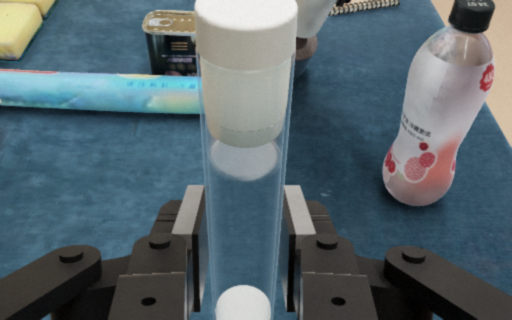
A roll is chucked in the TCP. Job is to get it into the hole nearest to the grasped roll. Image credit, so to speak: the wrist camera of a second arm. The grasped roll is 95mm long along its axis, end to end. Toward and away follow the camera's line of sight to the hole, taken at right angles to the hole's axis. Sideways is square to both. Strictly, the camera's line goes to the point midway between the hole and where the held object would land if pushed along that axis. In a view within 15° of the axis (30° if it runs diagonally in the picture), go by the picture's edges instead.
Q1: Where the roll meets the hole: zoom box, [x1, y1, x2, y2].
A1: [250, 0, 350, 100]
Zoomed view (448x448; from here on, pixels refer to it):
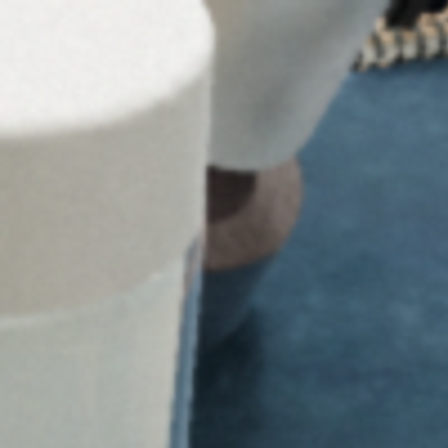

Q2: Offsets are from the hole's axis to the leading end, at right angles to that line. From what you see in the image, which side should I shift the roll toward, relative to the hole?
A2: The left

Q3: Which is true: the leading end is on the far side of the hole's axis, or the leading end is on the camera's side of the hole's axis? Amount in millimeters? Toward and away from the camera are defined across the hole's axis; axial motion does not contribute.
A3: 0 mm

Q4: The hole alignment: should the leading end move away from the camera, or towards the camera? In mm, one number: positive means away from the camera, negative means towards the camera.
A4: 0

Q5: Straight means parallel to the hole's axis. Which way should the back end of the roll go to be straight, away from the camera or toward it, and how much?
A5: Away from the camera, 7 degrees.
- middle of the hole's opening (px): [175, 157]
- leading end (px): [233, 100]
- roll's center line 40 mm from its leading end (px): [280, 11]
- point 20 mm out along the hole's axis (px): [198, 111]
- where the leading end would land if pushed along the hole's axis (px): [196, 170]
